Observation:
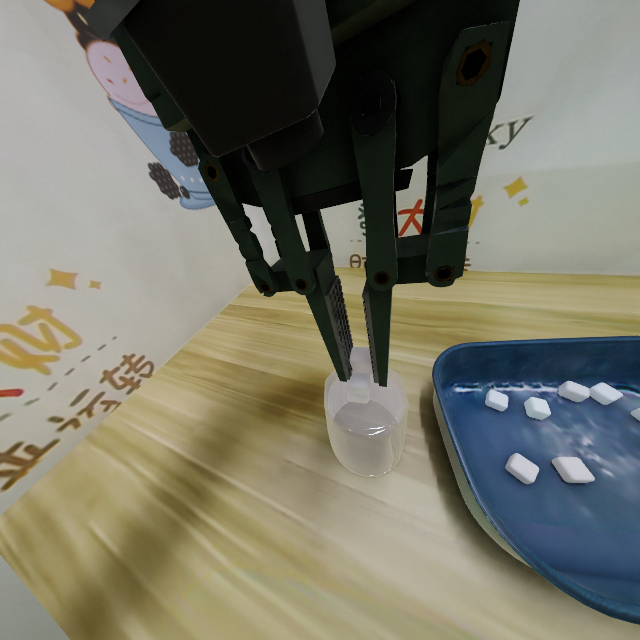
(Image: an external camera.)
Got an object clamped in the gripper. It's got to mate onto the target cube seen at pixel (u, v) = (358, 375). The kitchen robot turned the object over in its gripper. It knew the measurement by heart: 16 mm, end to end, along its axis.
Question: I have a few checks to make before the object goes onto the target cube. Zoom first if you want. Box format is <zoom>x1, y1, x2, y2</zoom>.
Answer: <zoom>300, 330, 400, 430</zoom>
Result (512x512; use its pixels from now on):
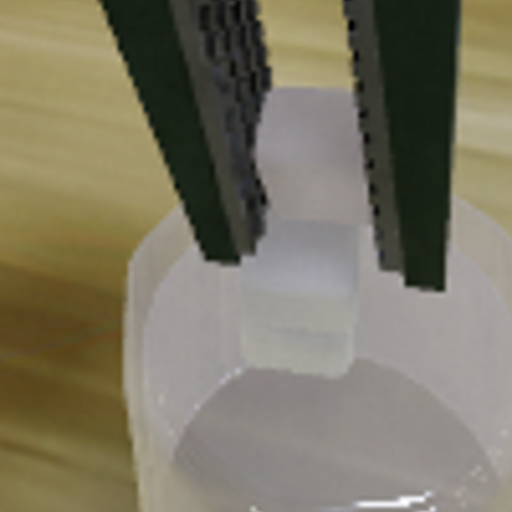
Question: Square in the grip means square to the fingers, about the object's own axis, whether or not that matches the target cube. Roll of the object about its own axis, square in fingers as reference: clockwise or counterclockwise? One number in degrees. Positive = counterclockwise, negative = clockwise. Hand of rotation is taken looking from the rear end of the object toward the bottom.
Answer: 0
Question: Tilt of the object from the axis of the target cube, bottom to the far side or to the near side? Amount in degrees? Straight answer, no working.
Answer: 3° to the far side
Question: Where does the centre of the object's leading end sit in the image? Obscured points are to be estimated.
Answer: (333, 187)
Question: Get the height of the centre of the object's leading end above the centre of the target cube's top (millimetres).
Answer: 3.8
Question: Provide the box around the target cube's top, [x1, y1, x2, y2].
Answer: [237, 182, 357, 292]
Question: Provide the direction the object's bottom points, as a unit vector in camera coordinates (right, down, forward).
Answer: [0.28, 0.68, 0.67]
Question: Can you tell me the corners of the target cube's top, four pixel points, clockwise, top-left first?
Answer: (251, 182), (357, 193), (351, 292), (237, 277)
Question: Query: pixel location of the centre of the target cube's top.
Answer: (298, 234)
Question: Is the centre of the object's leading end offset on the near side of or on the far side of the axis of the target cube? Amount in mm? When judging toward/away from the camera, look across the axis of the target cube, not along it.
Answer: 5.0 mm to the far side
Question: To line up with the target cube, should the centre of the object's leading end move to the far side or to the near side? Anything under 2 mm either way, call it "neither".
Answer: Near side
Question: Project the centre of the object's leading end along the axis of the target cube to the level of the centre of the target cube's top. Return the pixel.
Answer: (333, 203)
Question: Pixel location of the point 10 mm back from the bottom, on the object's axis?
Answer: (323, 147)
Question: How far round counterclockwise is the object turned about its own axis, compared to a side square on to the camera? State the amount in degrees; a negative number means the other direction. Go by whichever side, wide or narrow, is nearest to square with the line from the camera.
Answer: -18
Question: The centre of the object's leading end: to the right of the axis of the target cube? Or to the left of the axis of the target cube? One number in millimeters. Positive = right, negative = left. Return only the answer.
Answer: 4.9
